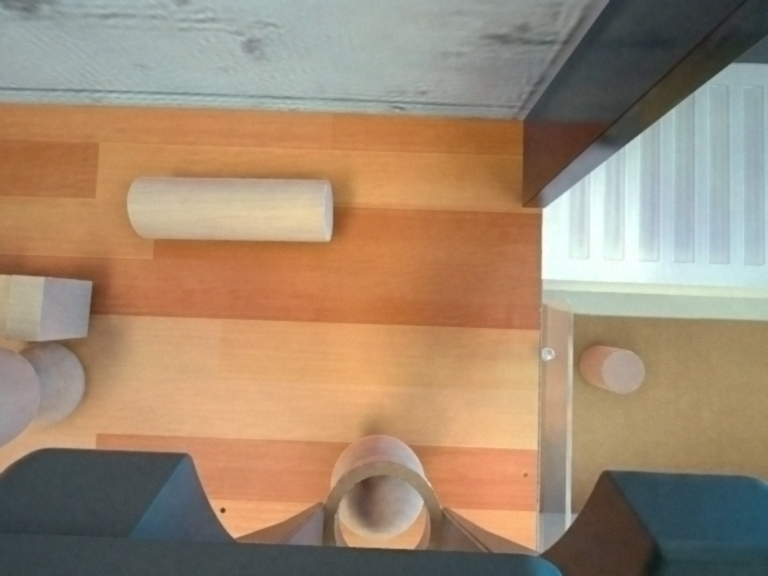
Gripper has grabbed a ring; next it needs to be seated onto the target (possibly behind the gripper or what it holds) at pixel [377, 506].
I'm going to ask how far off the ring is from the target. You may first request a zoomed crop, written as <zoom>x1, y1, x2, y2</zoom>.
<zoom>290, 396, 470, 576</zoom>
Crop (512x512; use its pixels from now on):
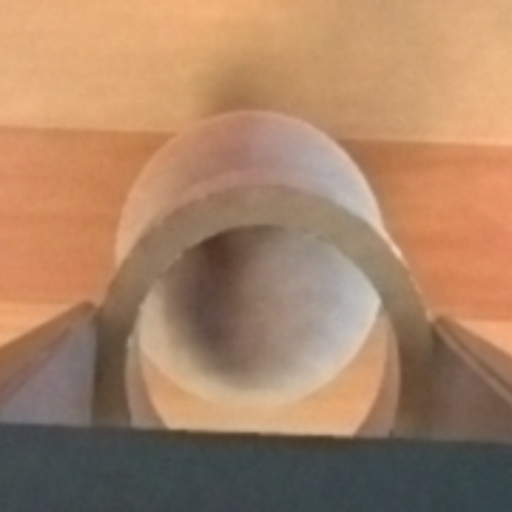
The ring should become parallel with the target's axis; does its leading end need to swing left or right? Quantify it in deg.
0°
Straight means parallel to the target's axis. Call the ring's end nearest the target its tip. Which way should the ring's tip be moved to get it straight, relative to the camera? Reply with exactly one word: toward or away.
toward
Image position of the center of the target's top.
(247, 315)
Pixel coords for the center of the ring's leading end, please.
(263, 337)
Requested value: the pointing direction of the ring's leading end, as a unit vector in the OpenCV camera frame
[0.00, 0.26, 0.97]
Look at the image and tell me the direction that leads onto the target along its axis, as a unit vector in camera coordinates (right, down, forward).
[0.01, 0.05, 1.00]
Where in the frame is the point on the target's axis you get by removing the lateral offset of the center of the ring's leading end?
(246, 340)
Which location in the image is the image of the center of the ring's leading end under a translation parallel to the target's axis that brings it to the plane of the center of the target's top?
(263, 312)
